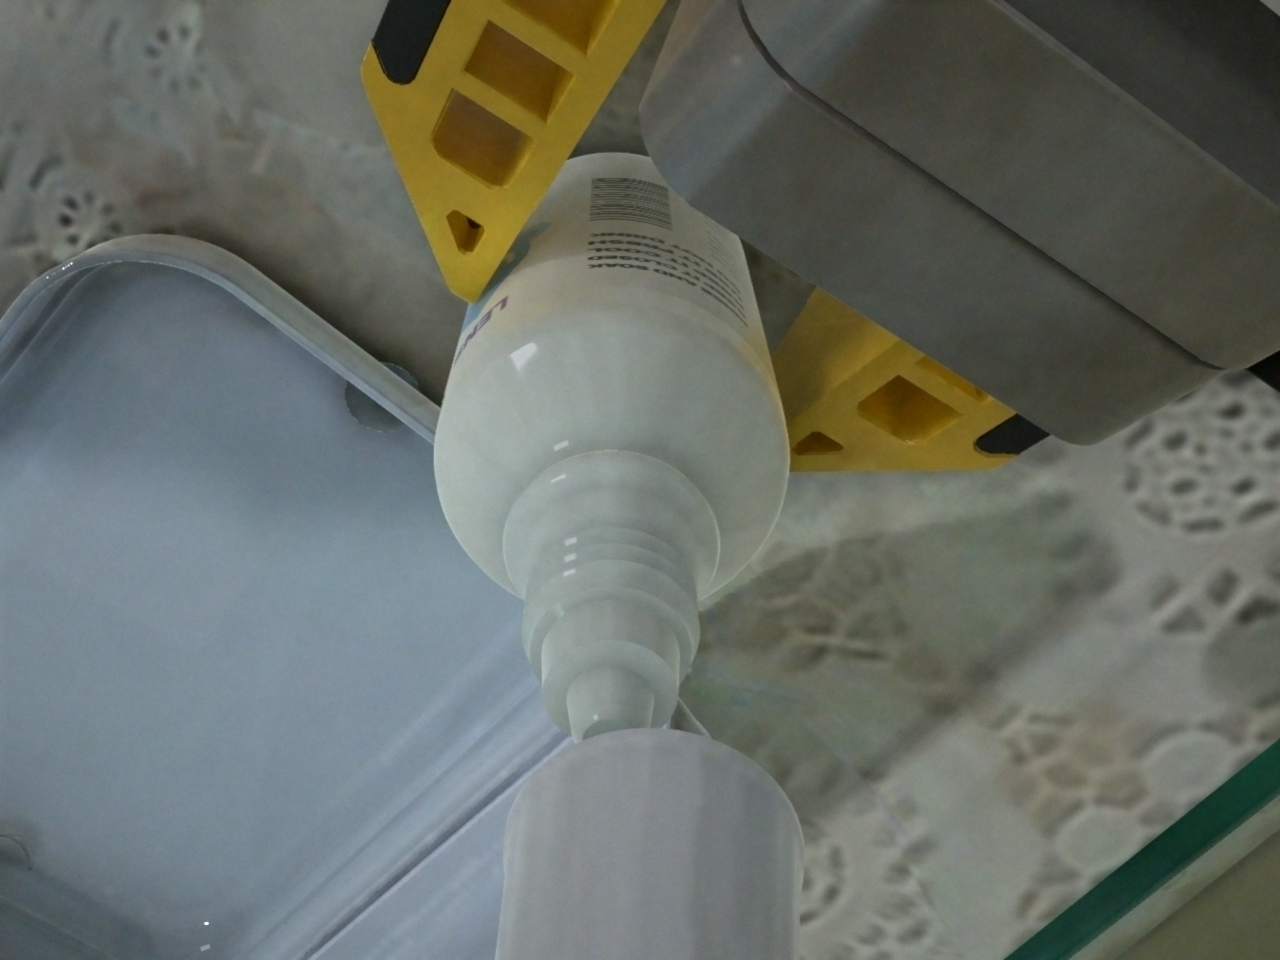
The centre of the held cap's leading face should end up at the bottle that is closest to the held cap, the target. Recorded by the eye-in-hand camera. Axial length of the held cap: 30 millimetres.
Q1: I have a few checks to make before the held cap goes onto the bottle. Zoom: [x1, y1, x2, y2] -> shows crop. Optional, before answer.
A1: [380, 560, 780, 960]
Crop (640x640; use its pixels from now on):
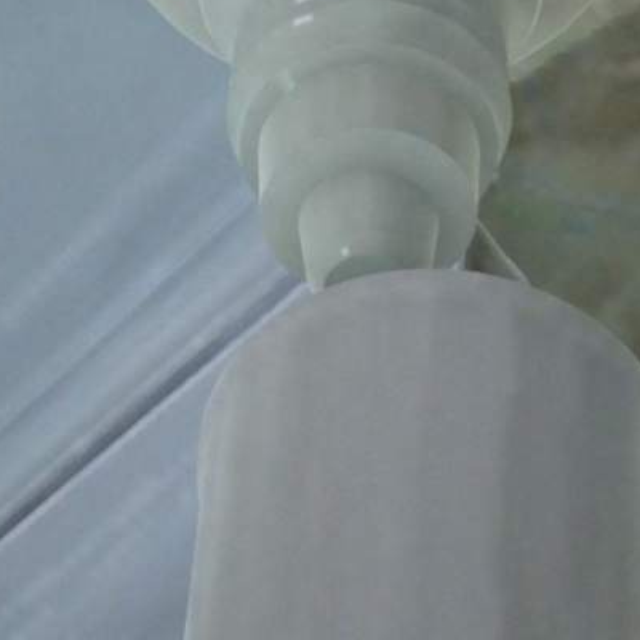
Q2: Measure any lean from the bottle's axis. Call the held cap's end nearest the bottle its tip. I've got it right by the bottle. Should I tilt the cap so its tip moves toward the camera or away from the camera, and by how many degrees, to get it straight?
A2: Tip toward the camera, 6.0°
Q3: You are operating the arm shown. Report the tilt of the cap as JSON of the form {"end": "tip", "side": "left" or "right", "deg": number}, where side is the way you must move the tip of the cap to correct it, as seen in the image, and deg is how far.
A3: {"end": "tip", "side": "left", "deg": 3.1}
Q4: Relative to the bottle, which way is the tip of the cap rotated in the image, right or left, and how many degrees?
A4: Right, 3.1 degrees
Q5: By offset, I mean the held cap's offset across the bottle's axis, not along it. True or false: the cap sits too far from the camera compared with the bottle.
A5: True
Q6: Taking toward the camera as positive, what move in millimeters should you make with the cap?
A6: 1.9 mm
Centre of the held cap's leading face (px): [437, 463]
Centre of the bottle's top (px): [367, 288]
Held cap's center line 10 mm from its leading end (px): [429, 602]
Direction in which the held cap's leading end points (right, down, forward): [0.05, -0.39, 0.92]
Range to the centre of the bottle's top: 11.8 cm
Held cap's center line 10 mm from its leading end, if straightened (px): [440, 618]
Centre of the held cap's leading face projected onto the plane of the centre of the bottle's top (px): [435, 315]
